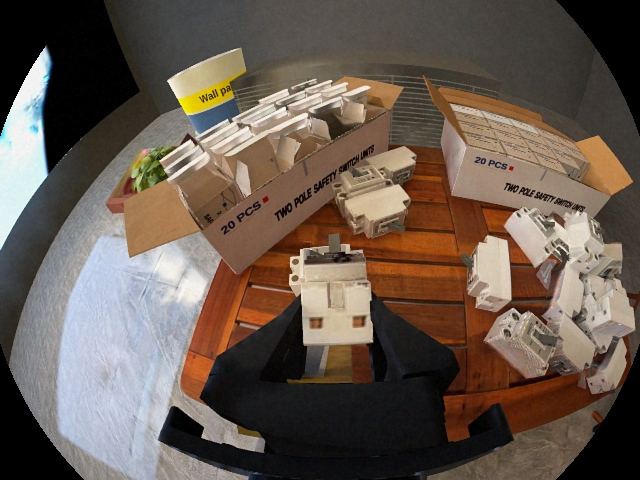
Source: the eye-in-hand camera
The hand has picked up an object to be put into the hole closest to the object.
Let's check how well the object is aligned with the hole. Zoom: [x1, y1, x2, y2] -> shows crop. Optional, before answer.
[180, 190, 470, 480]
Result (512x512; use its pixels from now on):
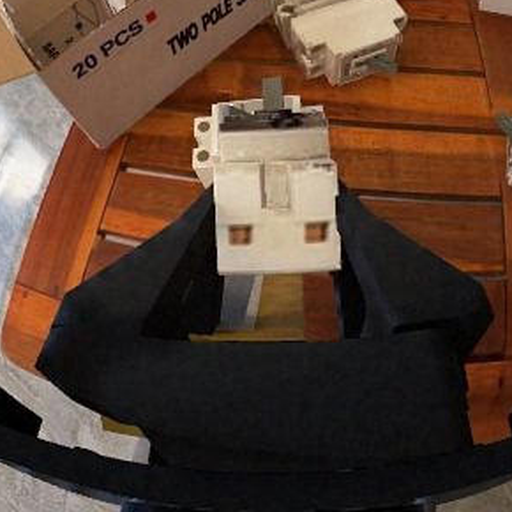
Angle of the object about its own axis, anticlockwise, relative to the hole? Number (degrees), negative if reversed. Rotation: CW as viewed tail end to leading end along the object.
1
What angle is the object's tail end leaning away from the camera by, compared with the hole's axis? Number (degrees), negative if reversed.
-5
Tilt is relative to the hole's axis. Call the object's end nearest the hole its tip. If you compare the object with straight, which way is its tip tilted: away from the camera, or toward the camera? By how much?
Away from the camera, 5 degrees
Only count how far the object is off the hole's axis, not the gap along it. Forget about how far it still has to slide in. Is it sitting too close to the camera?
Yes
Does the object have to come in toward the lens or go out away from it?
out
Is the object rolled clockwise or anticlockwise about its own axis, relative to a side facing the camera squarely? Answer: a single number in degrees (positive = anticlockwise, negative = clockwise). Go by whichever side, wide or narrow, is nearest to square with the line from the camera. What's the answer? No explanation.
-1
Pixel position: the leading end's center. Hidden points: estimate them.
[281, 240]
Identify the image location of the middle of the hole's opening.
[211, 286]
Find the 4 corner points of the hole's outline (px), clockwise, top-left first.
[133, 314], [191, 264], [262, 264], [243, 321]
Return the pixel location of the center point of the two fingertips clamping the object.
[276, 190]
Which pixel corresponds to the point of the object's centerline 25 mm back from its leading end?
[278, 177]
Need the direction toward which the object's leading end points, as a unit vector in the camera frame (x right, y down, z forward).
[0.06, 0.99, -0.11]
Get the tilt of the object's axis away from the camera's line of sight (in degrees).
75
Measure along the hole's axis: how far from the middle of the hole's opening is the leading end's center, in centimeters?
2.1 cm
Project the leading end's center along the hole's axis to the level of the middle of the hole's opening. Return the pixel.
[282, 290]
